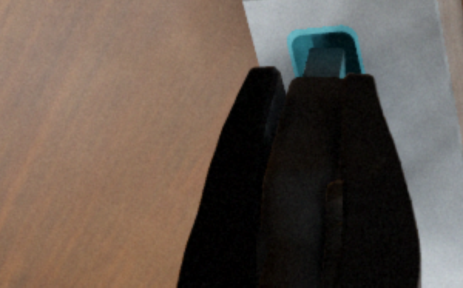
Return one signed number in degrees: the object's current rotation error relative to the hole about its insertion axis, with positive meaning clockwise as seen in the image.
9
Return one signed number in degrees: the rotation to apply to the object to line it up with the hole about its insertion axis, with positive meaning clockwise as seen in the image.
-9
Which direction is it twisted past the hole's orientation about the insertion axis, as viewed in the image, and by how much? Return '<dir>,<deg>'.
clockwise,9
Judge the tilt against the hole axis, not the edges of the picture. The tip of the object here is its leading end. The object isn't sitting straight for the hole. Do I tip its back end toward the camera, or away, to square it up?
Away
